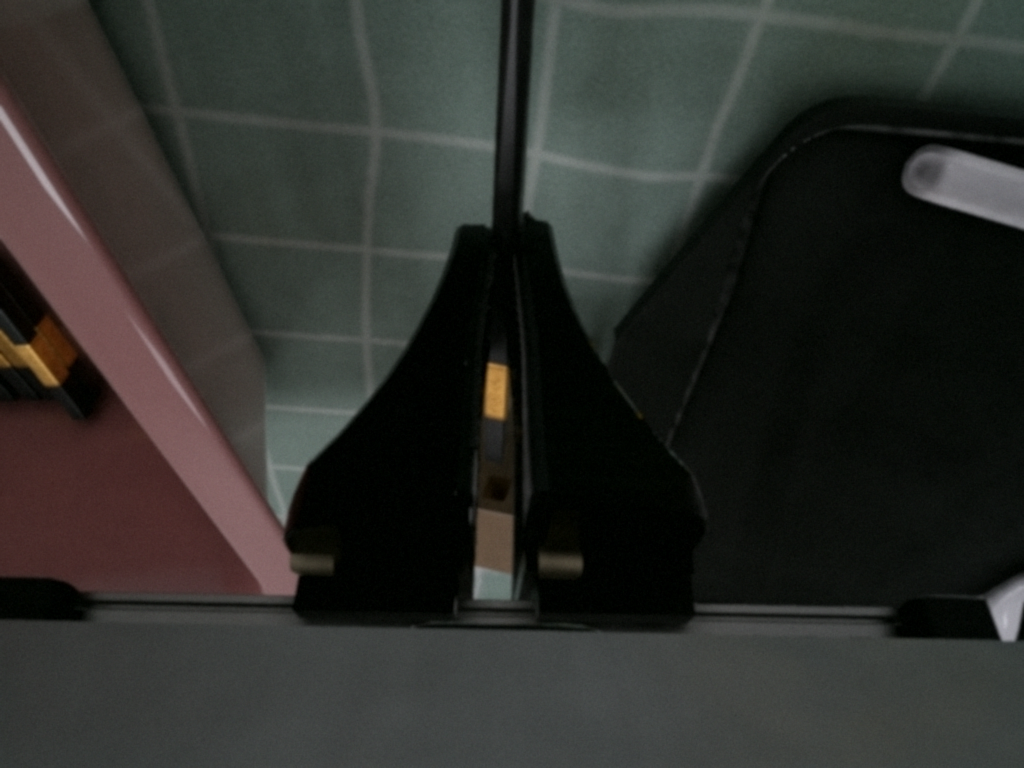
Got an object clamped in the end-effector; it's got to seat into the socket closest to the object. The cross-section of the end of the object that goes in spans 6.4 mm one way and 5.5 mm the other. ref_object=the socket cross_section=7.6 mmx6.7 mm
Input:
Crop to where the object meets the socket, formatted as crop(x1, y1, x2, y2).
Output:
crop(420, 370, 580, 530)
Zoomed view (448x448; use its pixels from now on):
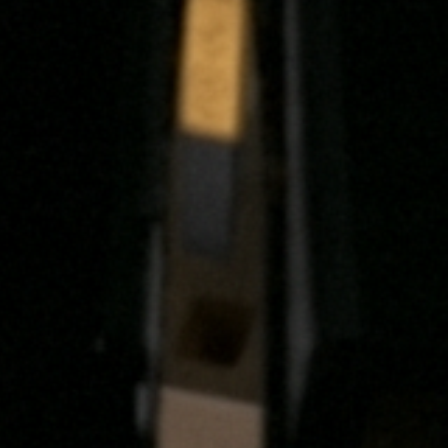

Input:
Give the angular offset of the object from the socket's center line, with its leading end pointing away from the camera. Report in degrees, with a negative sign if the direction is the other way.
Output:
0

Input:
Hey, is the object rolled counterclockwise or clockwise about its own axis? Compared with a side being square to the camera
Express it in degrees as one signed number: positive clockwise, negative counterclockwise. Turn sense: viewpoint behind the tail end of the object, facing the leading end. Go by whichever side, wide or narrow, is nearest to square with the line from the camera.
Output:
13

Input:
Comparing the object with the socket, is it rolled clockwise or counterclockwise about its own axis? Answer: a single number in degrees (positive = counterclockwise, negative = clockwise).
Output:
2

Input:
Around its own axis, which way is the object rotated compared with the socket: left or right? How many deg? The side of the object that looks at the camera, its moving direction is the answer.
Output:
2 deg right

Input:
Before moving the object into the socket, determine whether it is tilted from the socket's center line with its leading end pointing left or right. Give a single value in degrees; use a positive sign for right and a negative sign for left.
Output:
-7

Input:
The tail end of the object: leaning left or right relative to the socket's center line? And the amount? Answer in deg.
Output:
7 deg right

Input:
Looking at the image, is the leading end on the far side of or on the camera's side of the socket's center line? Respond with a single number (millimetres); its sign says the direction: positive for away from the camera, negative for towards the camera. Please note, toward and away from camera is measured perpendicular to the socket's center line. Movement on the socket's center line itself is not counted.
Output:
5

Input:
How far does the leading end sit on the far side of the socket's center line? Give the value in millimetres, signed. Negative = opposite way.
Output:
5
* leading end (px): [212, 237]
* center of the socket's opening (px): [214, 331]
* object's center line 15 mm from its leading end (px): [217, 132]
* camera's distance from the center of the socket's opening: 18.4 cm
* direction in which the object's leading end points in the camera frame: [-0.05, 0.70, 0.71]
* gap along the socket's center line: 8 mm
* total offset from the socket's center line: 5 mm
